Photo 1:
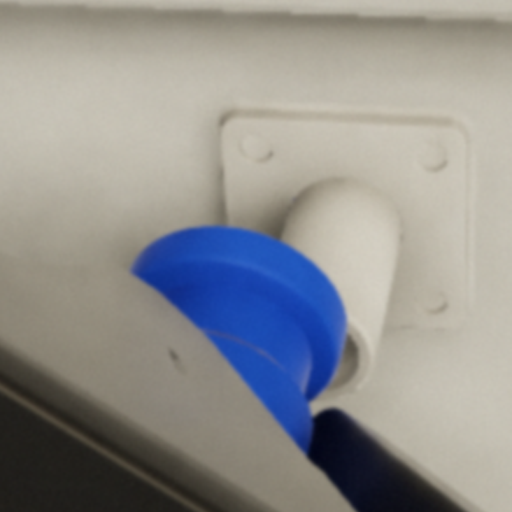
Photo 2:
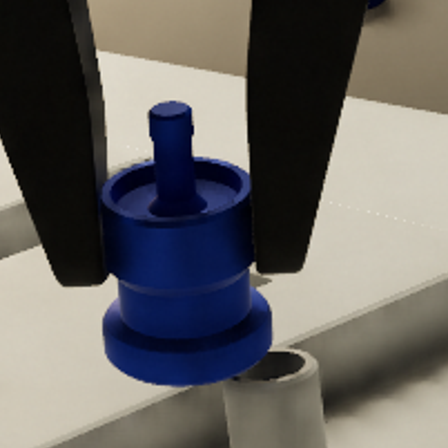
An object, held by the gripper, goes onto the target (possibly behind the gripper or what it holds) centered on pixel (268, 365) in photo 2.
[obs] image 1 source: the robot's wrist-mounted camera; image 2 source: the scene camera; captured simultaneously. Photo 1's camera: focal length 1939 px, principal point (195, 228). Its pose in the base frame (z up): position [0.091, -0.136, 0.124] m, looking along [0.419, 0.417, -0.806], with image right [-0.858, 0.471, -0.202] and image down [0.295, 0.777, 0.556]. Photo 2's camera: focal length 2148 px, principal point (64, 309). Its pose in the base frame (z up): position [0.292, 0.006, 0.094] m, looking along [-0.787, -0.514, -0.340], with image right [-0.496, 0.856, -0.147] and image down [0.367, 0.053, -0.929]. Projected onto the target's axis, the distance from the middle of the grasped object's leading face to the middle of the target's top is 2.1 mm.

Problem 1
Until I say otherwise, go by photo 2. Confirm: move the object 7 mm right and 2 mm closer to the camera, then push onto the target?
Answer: No. Tilt the object's back end 2.9° left and 7.7° farther from the camera, pivoting on its leading end. Then make that move, and guide it straight on.
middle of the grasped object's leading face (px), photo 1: (236, 306)
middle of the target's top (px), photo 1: (311, 354)
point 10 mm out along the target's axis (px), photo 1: (286, 453)
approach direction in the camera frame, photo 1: [0.20, -0.56, 0.81]
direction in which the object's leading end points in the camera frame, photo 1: [0.23, -0.66, 0.71]
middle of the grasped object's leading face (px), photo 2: (188, 346)
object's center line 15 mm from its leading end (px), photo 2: (176, 187)
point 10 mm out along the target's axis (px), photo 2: (255, 255)
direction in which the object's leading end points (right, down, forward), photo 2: [0.10, 0.88, 0.47]
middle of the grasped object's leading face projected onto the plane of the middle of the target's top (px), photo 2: (191, 368)
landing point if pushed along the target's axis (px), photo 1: (242, 287)
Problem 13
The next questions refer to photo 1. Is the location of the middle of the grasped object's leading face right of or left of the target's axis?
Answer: left
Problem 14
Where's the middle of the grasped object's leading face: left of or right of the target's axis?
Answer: left
